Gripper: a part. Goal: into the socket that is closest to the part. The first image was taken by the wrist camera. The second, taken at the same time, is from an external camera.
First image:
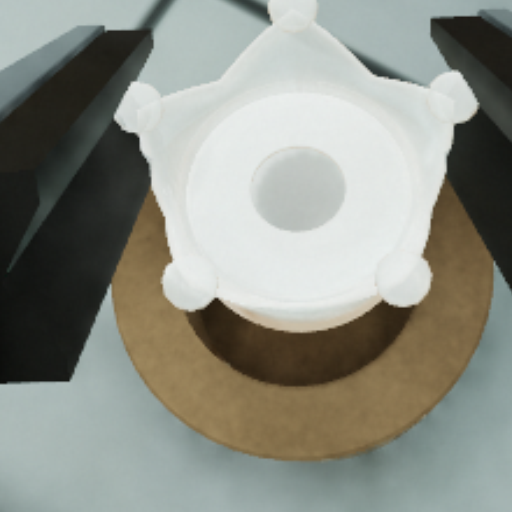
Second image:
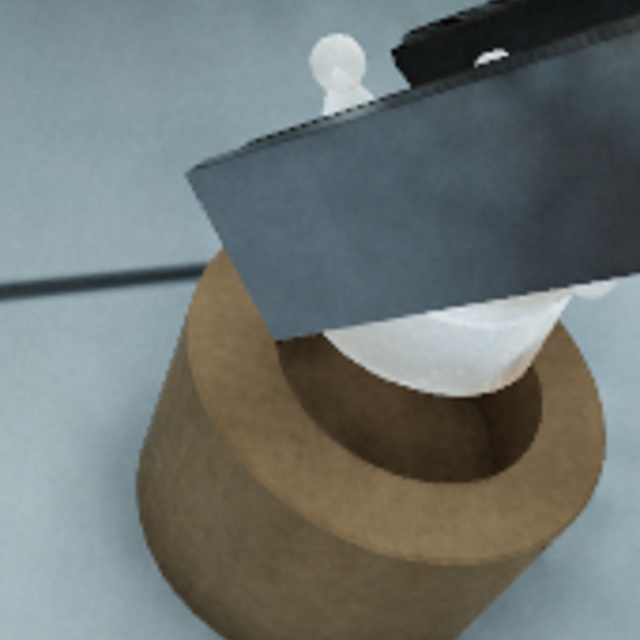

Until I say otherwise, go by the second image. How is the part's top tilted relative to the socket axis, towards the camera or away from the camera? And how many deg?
3.6° away
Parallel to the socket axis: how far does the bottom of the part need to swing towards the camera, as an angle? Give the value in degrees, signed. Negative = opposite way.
-3.6
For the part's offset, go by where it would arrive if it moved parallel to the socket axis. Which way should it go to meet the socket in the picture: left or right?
Right
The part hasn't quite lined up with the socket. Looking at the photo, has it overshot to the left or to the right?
It has overshot to the left.
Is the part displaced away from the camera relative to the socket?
Yes
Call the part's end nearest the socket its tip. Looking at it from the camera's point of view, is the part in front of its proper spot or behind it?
behind
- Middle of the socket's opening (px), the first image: [297, 261]
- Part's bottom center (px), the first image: [301, 223]
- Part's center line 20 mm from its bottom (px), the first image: [296, 174]
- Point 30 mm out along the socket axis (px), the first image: [278, 212]
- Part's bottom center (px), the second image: [420, 302]
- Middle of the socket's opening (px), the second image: [416, 361]
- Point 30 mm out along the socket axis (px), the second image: [499, 230]
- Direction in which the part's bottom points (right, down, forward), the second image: [-0.39, 0.69, 0.61]
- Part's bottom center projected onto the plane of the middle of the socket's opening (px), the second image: [398, 341]
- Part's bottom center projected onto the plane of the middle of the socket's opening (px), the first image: [305, 237]
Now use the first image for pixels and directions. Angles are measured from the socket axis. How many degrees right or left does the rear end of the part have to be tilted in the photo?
4.6° left.
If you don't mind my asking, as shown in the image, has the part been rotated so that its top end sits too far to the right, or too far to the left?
Its top end sits 4.6° too far to the right.
